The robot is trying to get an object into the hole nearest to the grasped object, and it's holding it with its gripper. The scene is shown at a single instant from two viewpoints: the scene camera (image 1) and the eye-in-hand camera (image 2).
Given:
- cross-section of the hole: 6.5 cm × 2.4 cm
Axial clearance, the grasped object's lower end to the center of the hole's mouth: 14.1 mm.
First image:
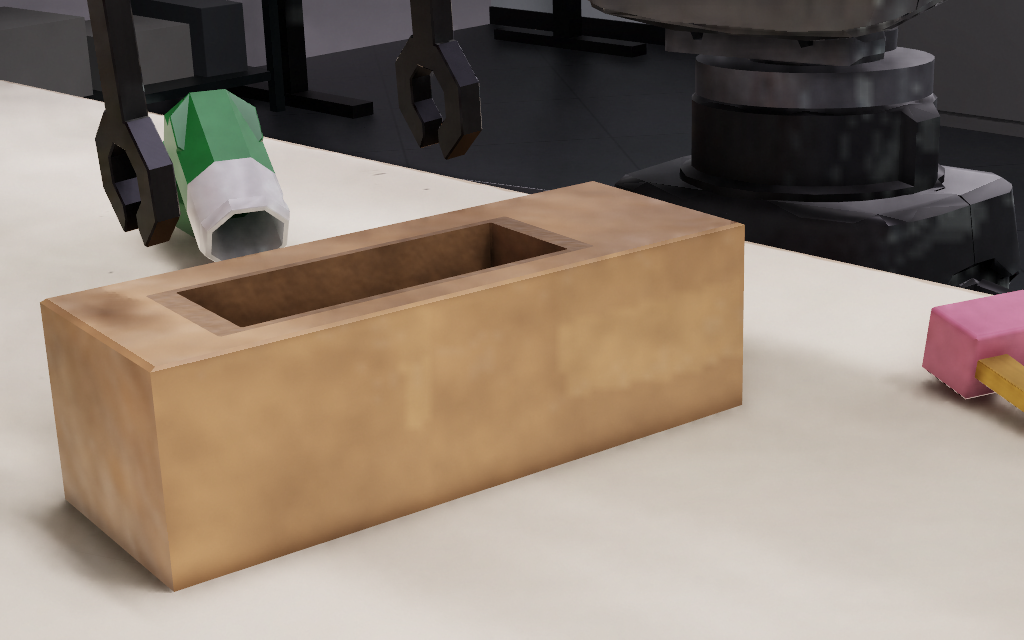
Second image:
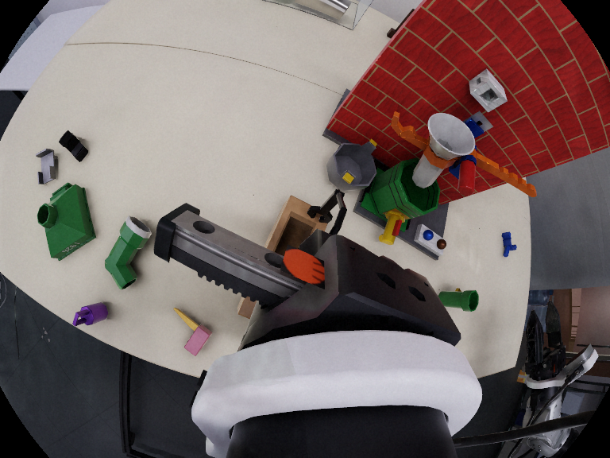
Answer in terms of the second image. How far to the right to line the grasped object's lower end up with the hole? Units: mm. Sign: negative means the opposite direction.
-11.1
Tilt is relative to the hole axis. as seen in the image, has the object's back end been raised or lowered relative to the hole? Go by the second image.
it's been raised.
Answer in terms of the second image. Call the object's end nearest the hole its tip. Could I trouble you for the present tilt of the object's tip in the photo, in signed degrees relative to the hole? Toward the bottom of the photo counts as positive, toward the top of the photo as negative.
+6.6°
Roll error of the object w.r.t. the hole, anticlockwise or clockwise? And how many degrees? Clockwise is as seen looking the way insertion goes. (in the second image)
0.8° clockwise
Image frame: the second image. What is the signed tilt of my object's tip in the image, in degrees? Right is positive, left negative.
2.3°
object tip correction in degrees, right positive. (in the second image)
-2.3
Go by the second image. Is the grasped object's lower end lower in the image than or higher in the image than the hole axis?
Higher
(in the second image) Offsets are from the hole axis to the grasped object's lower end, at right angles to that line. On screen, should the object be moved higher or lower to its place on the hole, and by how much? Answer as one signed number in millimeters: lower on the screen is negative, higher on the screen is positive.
-5.3 mm
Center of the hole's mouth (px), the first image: (377, 270)
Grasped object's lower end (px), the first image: (302, 191)
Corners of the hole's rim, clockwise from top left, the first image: (175, 292), (490, 222), (568, 249), (241, 327)
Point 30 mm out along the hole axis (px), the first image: (367, 99)
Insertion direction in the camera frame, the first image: [0.03, 0.95, 0.32]
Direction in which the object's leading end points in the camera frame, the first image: [0.06, 0.90, 0.43]
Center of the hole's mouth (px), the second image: (288, 253)
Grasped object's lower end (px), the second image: (304, 246)
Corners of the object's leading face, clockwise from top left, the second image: (311, 213), (322, 219), (296, 282), (284, 277)
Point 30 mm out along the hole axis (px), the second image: (296, 251)
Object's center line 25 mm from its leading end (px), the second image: (312, 240)
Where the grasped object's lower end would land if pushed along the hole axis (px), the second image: (300, 248)
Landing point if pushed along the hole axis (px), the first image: (307, 270)
